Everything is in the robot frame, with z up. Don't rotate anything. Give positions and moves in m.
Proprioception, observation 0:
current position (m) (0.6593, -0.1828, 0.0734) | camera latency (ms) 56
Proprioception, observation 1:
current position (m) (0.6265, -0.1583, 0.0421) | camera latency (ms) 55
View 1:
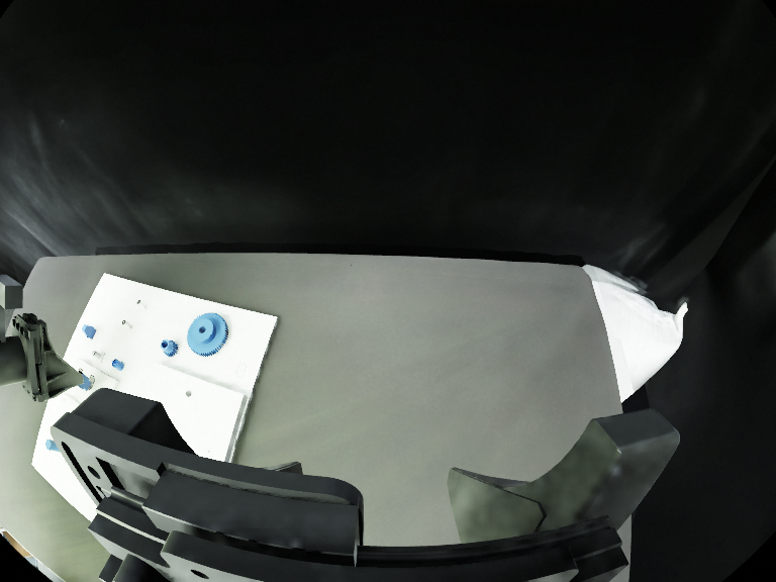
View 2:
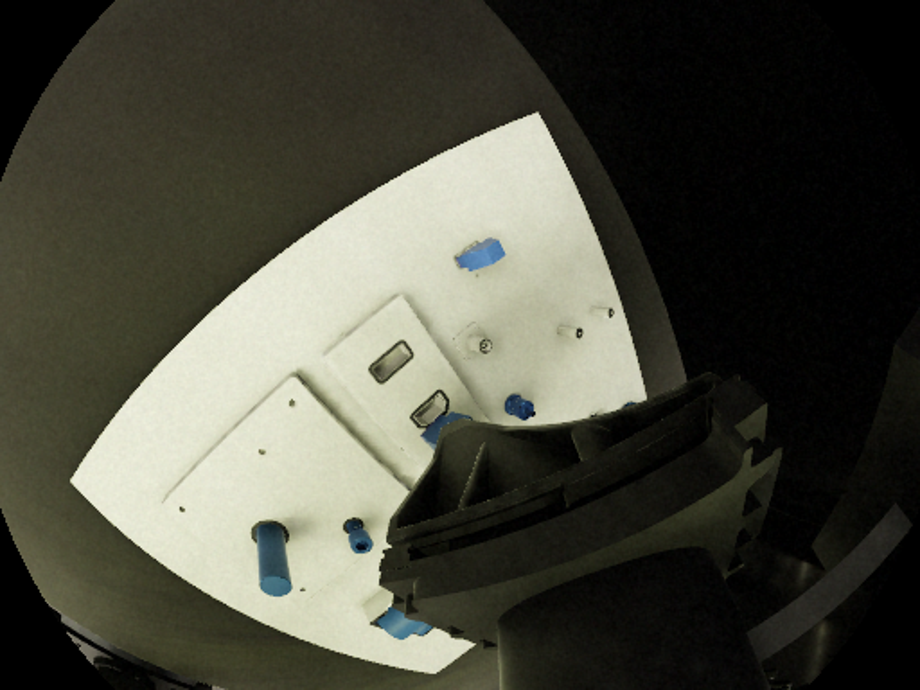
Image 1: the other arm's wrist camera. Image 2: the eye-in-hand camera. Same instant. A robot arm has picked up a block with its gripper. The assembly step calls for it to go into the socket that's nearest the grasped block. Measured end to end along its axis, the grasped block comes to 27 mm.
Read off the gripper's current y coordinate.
-0.1583
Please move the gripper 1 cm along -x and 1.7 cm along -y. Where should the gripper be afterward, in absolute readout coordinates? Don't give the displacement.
(0.6165, -0.1753, 0.0421)
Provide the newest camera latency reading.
55 ms
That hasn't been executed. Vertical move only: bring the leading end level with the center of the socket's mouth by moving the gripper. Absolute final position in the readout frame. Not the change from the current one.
(0.6265, -0.1583, 0.0354)
